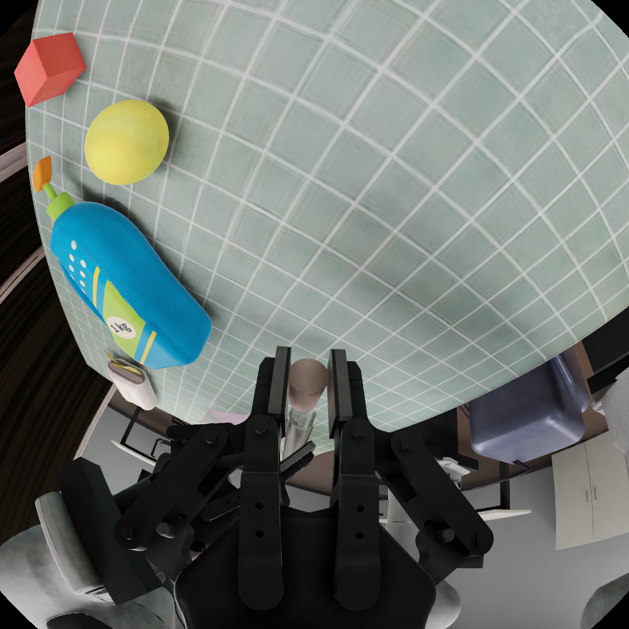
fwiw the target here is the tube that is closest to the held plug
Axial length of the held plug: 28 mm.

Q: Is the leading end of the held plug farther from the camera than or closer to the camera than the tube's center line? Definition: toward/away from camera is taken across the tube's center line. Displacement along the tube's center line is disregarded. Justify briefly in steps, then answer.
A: Leading end at [302, 399], tube at [302, 416]
Gap along the axis ≈ 35.8 mm
Pushed straight in, it lands at [297, 421]
Its miss has a component of 6.2 px closer to the camera
Scale that way ≈ 1.38 px/mm
Offset = 6.2 / 1.38 = 4.5 mm
=> closer
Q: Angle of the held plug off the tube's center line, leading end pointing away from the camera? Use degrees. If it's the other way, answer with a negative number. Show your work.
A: If it were straight, the held plug would be seen about 24° from end-on
It's seen about 27° from end-on
Its tail end leans 27 - 24 = 3° farther from the camera, so its leading end points closer to the camera
=> -3
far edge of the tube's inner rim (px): [305, 405]
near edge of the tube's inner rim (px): [299, 427]
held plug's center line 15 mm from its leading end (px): [306, 387]
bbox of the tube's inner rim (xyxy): [290, 404, 315, 427]
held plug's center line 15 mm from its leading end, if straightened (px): [305, 388]
